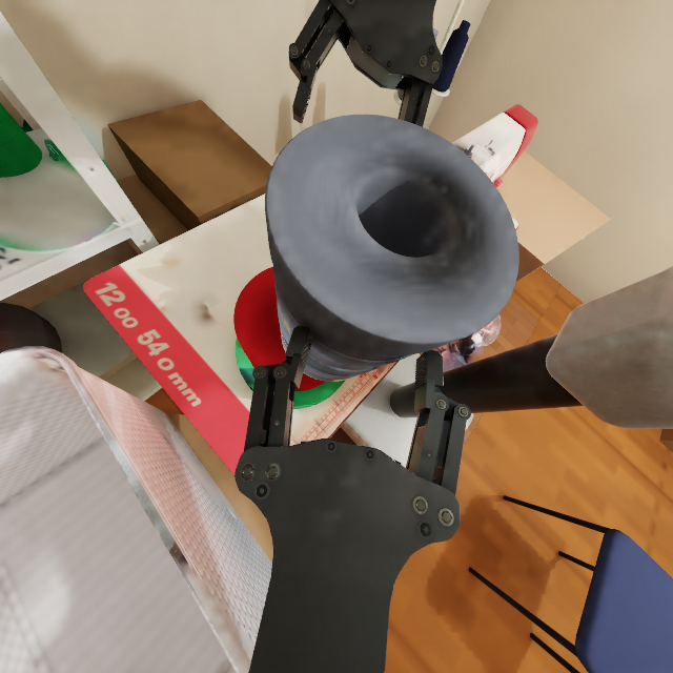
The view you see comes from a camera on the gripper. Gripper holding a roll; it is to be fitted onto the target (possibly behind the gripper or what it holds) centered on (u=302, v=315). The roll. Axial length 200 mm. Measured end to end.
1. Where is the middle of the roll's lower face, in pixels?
(331, 332)
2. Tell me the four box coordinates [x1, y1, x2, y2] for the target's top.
[234, 262, 362, 379]
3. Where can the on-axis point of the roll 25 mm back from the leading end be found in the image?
(334, 326)
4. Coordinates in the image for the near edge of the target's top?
(280, 376)
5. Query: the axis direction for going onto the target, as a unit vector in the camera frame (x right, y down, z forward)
[-0.20, 0.34, 0.92]
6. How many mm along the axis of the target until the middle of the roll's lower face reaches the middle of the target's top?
Hard to tell at this size: about 10 to 44 mm. A closer look would help.
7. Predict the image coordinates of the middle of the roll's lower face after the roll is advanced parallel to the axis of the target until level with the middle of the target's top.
(328, 337)
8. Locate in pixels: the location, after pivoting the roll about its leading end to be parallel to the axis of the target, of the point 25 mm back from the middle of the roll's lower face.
(334, 324)
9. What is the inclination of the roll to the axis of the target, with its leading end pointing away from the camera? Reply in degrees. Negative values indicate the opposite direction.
5
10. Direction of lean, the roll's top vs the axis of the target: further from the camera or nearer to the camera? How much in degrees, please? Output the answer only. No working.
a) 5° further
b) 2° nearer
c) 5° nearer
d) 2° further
c
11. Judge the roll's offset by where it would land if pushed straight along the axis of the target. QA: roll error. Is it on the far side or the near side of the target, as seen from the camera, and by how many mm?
Near side, 18.6 mm
